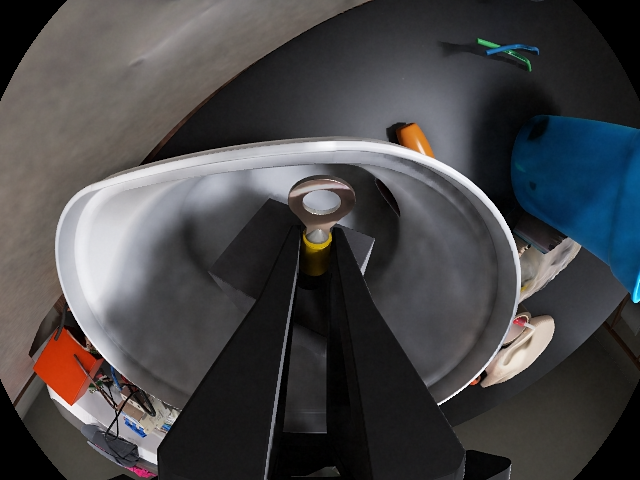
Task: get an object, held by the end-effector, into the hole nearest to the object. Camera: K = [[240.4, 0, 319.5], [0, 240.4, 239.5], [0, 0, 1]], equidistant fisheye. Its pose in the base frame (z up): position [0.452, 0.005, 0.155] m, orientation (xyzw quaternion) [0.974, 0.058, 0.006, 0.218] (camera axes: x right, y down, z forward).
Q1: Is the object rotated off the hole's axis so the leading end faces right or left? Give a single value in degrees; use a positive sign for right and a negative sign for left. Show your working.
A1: Leading end at (313, 261)
30 mm back along its center line: (319, 215)
If it were straight, that would be at (311, 206)
The difference has a component of 7.6 px right
At about 3.58 px/mm, that's 7.6 / 3.58 = 2.1 mm
Its rear end leans asin(2.1 / 30) = 4° that way, so its leading end points left
Answer: -4

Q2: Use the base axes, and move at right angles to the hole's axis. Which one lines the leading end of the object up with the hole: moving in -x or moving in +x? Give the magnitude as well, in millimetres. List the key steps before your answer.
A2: Move right ≈ -1.7 mm, along [0.99, 0.15, -0.08]
Move away from the camera ≈ -1.3 mm, along [-0.14, 0.47, -0.87]
x: -1.7 × 0.99 + -1.3 × -0.14 = -1.5 mm
Answer: 1.5 mm -x

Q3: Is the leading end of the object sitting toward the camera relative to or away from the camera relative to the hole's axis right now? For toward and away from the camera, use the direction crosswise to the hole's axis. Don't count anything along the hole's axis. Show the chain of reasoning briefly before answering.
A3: Leading end at (313, 261), hole at (310, 272)
Gap along the axis ≈ 6.4 mm
Pushed straight in, it lands at (314, 269)
Its miss has a component of 2.8 px away from the camera
Scale that way ≈ 2.17 px/mm
Offset = 2.8 / 2.17 = 1.3 mm
Answer: away

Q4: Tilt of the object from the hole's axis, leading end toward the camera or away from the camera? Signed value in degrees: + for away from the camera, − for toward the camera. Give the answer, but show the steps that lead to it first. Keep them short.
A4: If it were straight, the object would be seen about 31° from end-on
It's seen about 25° from end-on
Its rear end leans 31 - 25 = 6° toward the camera, so its leading end points away from the camera
Answer: 6

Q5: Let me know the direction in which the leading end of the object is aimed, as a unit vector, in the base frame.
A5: [0.01, -0.83, -0.56]

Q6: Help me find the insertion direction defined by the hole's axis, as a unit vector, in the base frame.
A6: [0.10, -0.87, -0.48]

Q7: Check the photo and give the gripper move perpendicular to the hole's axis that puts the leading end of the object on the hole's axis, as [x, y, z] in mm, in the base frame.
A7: [-1.5, -0.9, 1.3]
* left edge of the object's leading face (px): (297, 262)
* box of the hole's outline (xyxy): [291, 256, 328, 289]
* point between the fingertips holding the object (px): (315, 235)
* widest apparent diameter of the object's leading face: 32 px
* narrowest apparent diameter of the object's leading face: 29 px
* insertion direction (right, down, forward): [0.00, 0.59, 0.81]
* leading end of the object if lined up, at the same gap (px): (309, 264)
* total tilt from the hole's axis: 7°
